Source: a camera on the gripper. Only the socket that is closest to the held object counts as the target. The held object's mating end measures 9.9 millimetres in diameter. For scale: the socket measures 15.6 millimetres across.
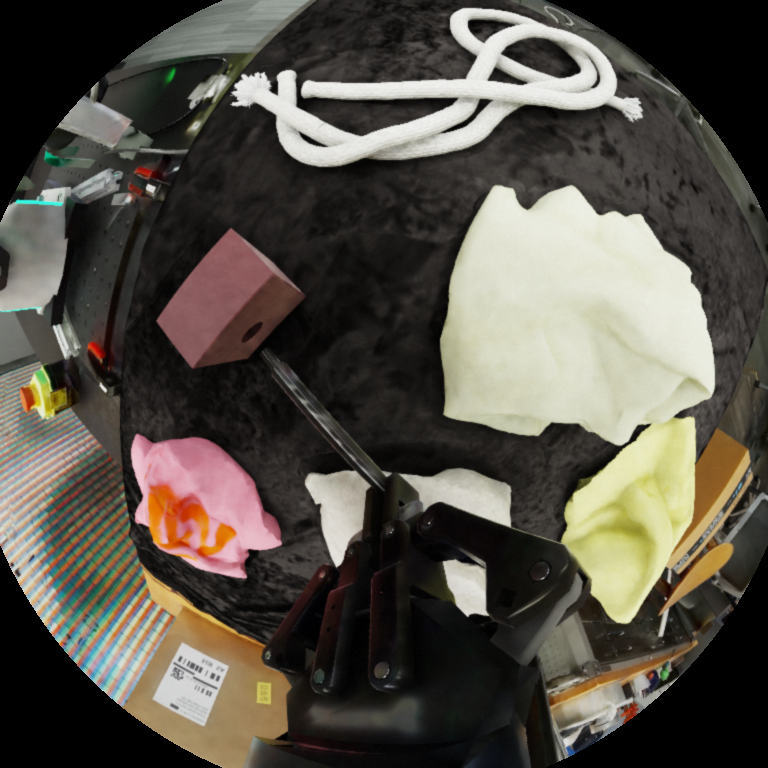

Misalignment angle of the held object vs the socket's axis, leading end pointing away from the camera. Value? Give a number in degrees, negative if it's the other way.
6
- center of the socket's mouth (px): (252, 332)
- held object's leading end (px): (264, 351)
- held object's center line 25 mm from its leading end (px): (293, 386)
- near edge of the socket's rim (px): (249, 329)
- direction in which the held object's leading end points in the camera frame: [-0.66, -0.75, -0.03]
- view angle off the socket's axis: 73°
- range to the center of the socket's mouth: 16.1 cm
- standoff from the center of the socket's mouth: 13.1 mm
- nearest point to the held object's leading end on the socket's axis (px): (267, 349)
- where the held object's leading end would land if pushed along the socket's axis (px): (248, 334)
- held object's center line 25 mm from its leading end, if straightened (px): (296, 385)
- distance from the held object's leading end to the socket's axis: 2.6 mm
